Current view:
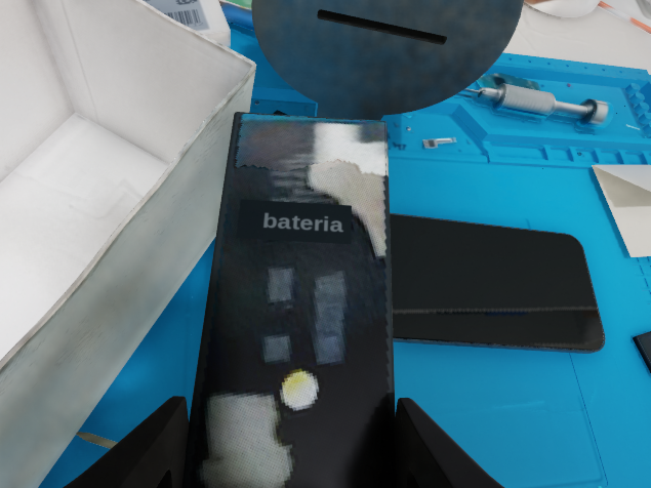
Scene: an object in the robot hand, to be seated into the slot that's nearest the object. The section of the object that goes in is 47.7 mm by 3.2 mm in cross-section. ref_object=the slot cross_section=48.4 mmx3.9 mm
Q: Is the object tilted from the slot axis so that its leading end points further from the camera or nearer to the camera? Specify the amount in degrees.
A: Nearer, 1 degree
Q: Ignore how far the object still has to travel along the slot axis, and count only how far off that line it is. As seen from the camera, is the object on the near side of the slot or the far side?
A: near
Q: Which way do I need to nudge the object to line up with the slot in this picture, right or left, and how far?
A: Right, 23 mm
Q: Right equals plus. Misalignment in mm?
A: -23 mm
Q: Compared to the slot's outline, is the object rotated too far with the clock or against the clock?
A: against
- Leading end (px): (311, 117)
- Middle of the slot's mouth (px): (383, 27)
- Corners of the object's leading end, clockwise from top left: (236, 109), (385, 119), (383, 126), (238, 115)
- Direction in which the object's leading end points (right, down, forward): [0.04, -0.91, 0.41]
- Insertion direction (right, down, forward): [0.05, -0.90, 0.42]
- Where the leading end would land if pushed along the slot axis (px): (318, 15)
